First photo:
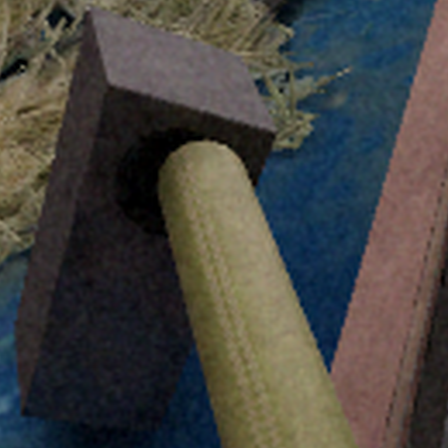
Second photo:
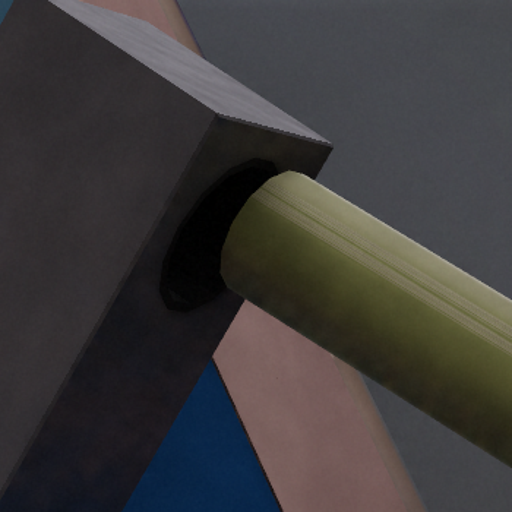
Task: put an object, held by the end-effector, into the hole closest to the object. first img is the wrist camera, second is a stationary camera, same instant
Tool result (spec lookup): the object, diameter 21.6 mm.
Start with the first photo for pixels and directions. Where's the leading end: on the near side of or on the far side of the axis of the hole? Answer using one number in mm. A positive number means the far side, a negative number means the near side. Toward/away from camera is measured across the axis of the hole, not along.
-0.3

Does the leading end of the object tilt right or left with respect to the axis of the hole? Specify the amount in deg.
0°

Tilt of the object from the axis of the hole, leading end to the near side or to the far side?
far side

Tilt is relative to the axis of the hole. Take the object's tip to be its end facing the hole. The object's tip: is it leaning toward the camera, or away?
away
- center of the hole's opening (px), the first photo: (174, 185)
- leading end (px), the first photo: (202, 184)
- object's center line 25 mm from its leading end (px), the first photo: (220, 239)
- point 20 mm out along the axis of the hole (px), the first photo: (189, 231)
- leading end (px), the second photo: (265, 230)
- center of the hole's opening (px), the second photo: (220, 235)
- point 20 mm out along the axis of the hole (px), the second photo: (315, 301)
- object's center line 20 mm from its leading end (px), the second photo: (361, 290)
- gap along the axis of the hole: 3.9 mm
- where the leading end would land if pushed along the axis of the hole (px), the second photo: (247, 218)
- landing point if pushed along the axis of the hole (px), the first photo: (199, 176)
